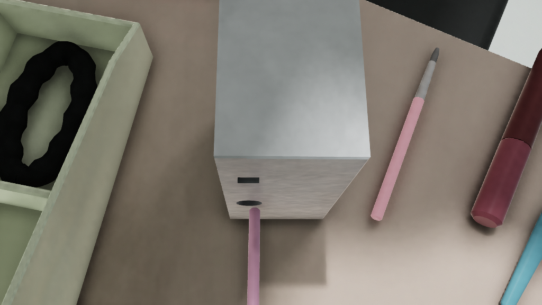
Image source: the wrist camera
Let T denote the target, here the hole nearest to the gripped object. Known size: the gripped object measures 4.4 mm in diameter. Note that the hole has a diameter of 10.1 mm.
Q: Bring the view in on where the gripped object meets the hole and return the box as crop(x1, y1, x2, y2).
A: crop(190, 190, 300, 300)
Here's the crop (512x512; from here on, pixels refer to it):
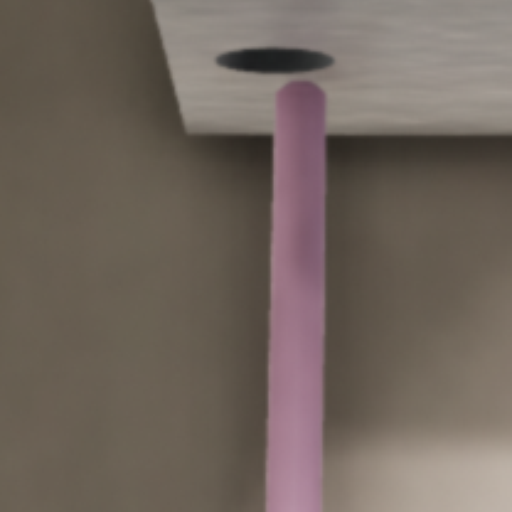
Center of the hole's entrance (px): (275, 60)
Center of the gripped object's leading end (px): (301, 86)
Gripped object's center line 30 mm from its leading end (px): (295, 438)
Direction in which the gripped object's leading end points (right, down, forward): [0.00, -0.88, 0.48]
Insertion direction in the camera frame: [0.00, -0.95, 0.31]
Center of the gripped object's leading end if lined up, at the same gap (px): (274, 76)
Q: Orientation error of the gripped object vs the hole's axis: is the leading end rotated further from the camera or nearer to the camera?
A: Further
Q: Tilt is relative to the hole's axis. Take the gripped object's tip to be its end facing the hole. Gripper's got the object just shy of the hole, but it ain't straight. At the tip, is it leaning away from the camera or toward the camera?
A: Away
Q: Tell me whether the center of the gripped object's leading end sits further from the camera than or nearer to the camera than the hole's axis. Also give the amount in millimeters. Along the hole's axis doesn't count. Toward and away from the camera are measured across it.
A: Further, 4.3 mm
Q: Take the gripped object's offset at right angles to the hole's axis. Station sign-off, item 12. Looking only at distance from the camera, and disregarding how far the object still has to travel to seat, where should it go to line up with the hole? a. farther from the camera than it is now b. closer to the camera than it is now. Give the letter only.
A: b
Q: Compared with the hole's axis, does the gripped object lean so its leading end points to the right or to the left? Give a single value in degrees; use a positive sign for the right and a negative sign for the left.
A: 1
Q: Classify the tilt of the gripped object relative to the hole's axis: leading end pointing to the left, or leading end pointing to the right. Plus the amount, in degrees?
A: Right, 1 degree
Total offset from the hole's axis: 4.8 mm
